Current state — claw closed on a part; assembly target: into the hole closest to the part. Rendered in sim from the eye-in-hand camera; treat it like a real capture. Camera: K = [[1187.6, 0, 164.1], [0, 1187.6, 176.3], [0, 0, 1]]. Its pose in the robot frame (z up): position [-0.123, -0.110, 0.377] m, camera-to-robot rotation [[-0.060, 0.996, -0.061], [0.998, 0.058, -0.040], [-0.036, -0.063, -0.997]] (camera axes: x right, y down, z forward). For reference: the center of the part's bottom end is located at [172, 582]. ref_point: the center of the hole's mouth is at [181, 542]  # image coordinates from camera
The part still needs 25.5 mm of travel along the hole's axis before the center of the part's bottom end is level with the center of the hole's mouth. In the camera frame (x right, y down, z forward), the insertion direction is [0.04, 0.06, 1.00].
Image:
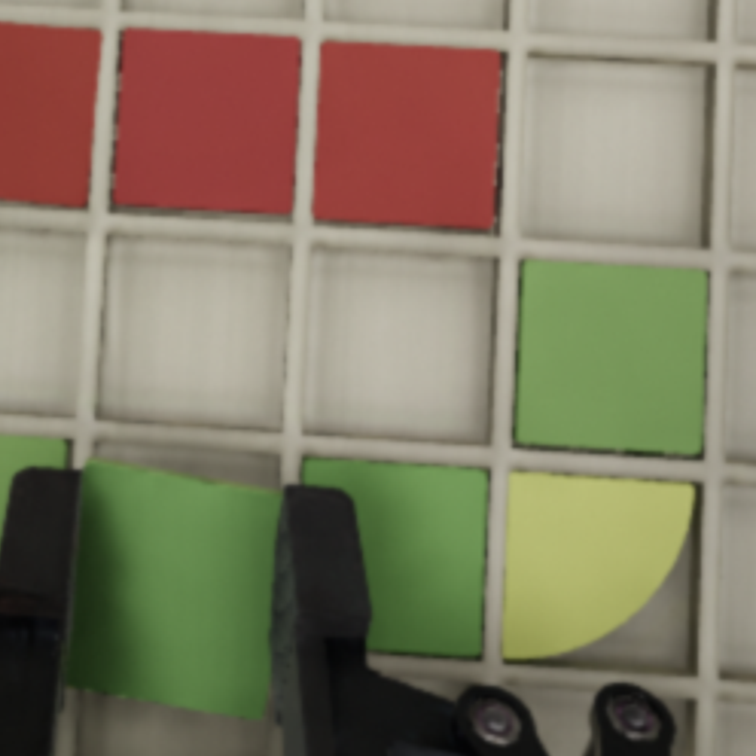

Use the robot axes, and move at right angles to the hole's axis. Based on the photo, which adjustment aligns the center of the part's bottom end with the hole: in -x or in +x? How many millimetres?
1 mm +x
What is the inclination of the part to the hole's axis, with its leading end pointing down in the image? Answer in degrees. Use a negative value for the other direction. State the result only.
1
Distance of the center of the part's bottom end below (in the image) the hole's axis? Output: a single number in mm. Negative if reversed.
-2
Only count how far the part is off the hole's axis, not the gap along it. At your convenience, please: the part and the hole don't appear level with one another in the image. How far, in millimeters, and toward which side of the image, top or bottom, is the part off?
Toward the top, 2 mm
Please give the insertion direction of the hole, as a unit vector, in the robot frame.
[0.00, 0.00, -1.00]
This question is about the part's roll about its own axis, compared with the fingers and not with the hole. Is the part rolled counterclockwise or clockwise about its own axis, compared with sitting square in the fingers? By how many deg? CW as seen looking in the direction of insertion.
6° clockwise
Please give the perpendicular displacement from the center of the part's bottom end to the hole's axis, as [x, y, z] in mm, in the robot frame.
[1.5, 0.7, 0.0]
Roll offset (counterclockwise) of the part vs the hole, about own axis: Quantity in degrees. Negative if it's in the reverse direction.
-7
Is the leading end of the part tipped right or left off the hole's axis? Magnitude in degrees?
4° left
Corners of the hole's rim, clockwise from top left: [93, 440], [282, 453], [271, 647], [80, 632]
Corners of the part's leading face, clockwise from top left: [85, 455], [296, 493], [259, 710], [45, 672]
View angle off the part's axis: 15°
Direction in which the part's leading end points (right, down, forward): [-0.03, 0.07, 1.00]
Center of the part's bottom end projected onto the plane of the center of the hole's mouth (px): [177, 531]
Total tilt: 4°
